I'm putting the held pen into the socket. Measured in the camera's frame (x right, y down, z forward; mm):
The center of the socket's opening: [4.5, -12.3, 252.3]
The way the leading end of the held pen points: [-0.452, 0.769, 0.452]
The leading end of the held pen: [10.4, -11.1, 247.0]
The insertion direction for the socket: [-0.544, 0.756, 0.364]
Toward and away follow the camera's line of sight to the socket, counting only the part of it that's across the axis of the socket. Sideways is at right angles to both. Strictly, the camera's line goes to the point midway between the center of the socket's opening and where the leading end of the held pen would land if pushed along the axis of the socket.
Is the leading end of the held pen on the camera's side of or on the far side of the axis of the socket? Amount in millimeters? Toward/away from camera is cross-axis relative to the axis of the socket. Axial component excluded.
4 mm to the camera's side

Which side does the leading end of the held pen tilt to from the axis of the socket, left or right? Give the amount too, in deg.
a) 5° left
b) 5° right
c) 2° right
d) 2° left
b

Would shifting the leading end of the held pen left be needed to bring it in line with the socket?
Yes

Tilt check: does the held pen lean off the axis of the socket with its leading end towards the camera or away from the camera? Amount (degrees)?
6° away
